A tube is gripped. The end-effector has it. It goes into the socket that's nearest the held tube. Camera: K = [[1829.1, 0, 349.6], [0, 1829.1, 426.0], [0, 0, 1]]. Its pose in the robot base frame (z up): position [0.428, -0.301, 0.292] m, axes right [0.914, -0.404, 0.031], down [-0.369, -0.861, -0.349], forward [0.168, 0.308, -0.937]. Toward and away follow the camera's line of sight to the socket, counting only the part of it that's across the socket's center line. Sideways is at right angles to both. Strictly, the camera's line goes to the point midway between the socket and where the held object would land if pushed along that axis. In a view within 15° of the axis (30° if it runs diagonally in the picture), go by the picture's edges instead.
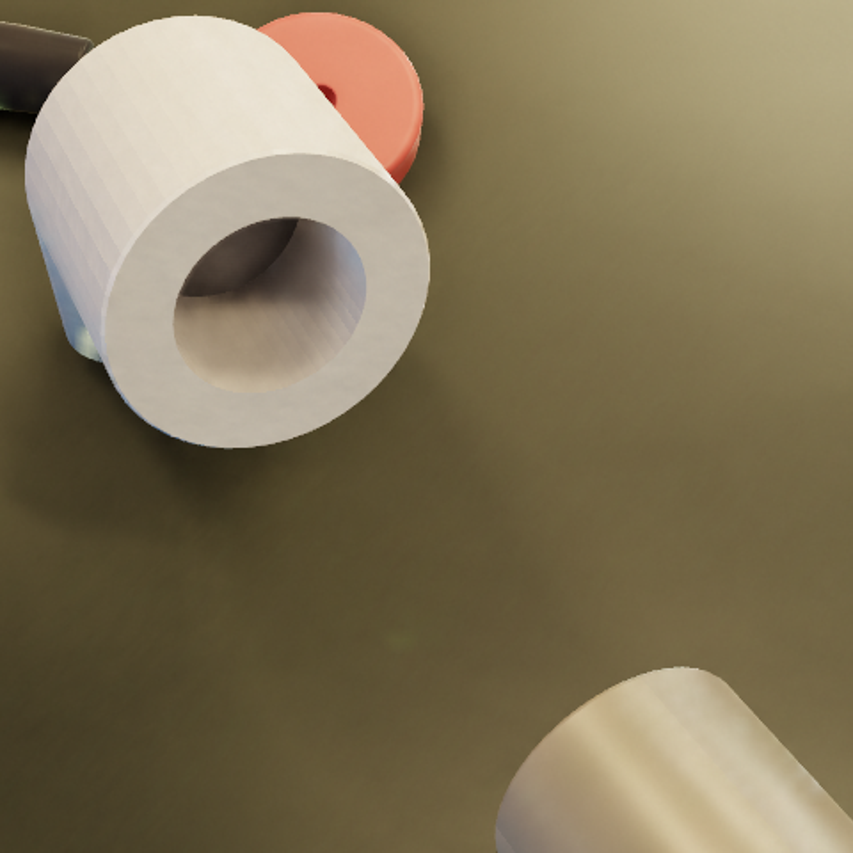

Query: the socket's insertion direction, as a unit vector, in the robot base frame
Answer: [0.00, 0.86, -0.51]

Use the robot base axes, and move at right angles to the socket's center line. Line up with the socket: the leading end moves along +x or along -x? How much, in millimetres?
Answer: +x, 1 mm

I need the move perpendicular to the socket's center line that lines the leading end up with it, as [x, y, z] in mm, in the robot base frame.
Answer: [1.4, -9.1, -15.3]

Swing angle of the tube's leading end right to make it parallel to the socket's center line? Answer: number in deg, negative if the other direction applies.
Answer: 5

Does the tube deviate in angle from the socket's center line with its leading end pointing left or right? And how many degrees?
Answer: Left, 5 deg

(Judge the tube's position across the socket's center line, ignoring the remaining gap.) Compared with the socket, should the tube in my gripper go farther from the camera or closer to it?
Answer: It should go farther from the camera.

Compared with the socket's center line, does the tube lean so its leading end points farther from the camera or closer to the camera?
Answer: Closer

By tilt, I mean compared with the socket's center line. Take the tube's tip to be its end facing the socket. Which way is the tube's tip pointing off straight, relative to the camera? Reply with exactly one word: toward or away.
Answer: toward
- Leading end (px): (617, 777)
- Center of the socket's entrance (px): (271, 307)
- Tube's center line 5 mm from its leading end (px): (650, 818)
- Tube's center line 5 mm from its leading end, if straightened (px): (645, 819)
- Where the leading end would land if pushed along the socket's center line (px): (232, 202)
